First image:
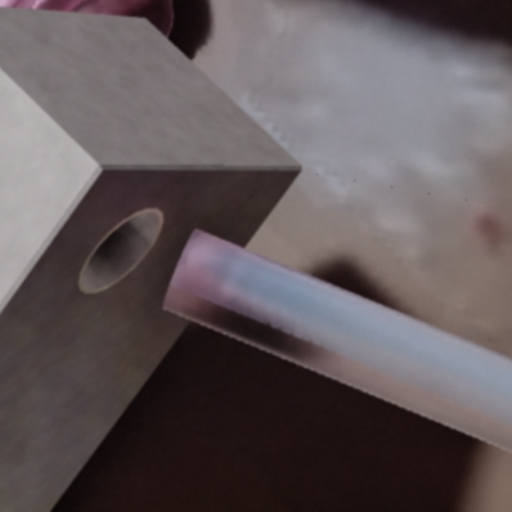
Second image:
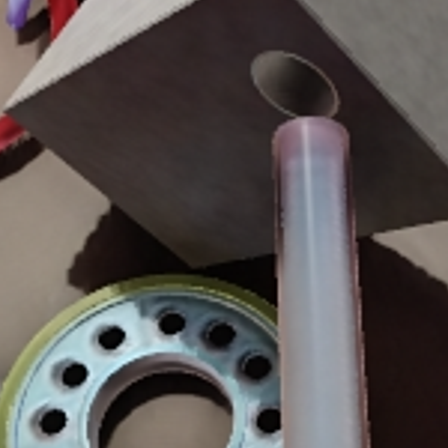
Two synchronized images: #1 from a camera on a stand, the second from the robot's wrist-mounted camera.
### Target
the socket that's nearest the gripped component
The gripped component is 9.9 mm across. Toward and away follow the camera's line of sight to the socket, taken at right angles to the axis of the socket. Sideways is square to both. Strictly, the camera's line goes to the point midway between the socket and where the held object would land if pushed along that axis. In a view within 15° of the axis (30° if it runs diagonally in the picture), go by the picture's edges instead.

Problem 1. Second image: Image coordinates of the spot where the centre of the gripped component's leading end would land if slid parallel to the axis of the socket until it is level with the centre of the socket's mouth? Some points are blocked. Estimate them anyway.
x=326, y=110

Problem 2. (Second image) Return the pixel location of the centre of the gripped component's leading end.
x=310, y=137

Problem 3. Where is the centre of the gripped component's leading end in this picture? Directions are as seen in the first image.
x=179, y=268

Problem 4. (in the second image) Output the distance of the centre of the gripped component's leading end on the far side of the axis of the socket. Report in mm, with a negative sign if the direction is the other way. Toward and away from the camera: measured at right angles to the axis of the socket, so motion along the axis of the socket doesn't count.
0.7

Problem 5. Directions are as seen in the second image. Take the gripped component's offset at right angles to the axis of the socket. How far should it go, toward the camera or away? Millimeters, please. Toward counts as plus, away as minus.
+0.7 mm

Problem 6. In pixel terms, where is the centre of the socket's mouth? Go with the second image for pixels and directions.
x=294, y=87

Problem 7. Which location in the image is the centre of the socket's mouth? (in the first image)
x=121, y=251

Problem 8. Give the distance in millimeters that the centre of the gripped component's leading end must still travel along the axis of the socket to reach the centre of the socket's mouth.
5.0 mm

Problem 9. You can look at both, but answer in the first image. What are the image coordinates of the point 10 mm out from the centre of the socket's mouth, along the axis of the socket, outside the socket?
x=179, y=308

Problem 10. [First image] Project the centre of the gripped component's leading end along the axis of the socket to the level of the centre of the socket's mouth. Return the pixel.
x=150, y=240

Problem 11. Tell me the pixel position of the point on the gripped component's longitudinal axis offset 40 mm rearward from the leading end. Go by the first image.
x=503, y=401

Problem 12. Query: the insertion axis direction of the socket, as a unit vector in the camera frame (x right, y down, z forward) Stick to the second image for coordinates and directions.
[0.40, -0.81, 0.44]

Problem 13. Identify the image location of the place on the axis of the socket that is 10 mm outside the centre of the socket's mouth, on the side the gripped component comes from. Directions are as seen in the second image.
x=262, y=143

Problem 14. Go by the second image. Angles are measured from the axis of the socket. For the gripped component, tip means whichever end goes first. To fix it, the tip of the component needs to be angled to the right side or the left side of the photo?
It needs to be angled to the right side.

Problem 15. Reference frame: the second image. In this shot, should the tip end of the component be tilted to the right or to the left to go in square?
It should be tilted to the right.

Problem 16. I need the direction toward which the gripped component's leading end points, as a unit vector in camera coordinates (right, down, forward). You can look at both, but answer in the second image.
[-0.05, -0.92, 0.39]

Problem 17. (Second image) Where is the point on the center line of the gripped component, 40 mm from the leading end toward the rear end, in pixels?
x=325, y=433
